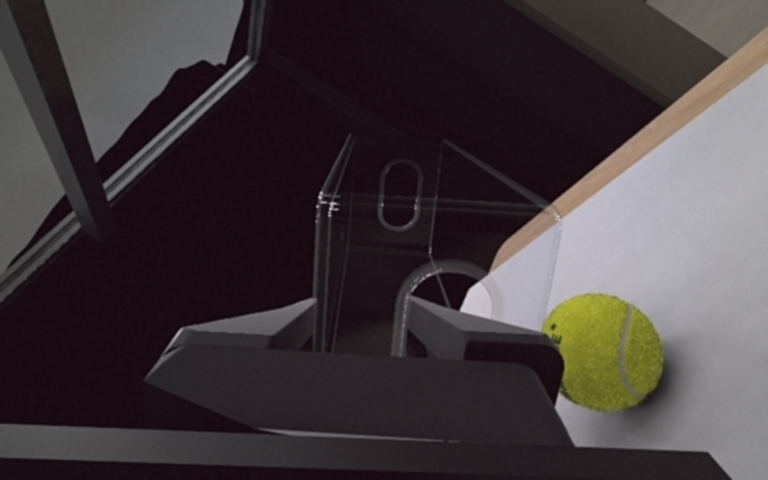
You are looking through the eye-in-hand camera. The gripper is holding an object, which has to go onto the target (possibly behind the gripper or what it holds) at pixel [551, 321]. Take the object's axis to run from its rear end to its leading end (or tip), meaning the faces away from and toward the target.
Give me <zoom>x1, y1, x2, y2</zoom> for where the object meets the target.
<zoom>240, 30, 690, 480</zoom>
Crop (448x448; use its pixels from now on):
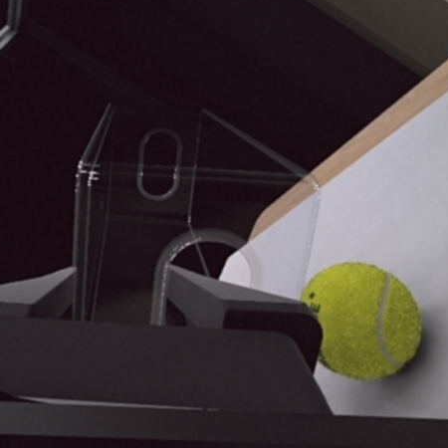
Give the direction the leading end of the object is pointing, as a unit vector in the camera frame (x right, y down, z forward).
[1.00, 0.07, 0.05]
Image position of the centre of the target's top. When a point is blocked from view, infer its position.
(310, 290)
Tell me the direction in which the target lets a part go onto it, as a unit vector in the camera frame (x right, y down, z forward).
[0.85, 0.53, 0.04]
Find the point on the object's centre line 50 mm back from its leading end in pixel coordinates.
(137, 205)
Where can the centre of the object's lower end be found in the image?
(224, 212)
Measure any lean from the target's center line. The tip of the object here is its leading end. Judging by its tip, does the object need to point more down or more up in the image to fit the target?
down
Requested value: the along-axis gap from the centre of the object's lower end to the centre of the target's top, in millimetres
67 mm
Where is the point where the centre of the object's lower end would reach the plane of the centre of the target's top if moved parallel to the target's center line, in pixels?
(321, 273)
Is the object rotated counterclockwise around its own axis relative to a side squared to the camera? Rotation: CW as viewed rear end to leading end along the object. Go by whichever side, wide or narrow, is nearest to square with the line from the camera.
No
